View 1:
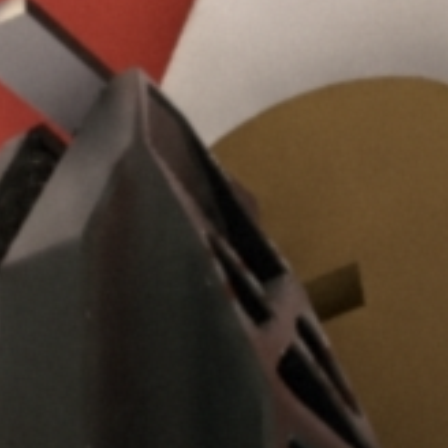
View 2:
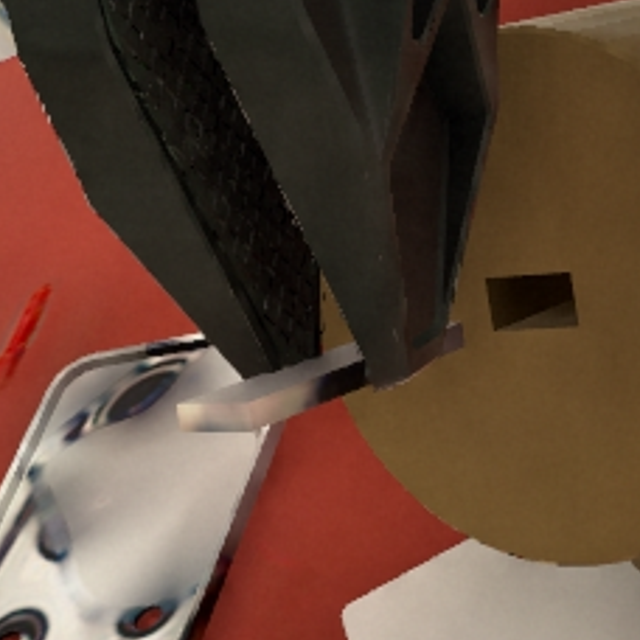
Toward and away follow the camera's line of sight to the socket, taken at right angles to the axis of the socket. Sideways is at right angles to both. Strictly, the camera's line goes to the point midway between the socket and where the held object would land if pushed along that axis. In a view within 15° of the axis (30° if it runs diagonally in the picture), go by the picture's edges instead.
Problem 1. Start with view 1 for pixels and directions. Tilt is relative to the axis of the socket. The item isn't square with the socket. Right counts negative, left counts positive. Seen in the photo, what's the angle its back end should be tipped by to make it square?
-5°
